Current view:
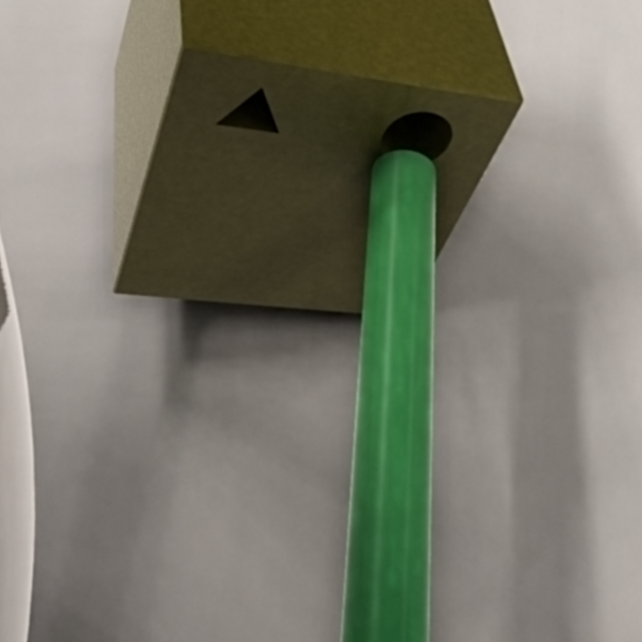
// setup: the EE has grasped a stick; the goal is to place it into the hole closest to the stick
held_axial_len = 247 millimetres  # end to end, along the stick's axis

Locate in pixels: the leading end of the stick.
[403, 172]
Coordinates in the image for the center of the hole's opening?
[416, 139]
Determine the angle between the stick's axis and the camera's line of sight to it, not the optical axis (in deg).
47°
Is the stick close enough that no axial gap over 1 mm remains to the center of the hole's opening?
yes
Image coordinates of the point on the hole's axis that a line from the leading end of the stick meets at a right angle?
[418, 144]
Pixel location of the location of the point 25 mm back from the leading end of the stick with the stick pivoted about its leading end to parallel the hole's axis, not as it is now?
[440, 333]
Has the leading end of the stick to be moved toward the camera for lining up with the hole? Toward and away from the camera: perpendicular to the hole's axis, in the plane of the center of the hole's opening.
yes
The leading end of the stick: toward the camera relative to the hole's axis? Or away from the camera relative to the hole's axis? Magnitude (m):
away, 0.0043 m
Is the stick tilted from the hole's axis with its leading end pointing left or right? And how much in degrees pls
right, 11°
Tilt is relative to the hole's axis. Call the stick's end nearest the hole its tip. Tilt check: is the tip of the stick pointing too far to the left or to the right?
right
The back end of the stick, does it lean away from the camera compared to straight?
No
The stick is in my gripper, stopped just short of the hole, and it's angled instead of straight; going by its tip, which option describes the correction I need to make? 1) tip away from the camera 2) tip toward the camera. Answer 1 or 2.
2
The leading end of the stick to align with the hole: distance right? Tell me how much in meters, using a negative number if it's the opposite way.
0.0025
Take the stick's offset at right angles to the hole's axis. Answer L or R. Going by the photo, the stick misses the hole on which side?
L
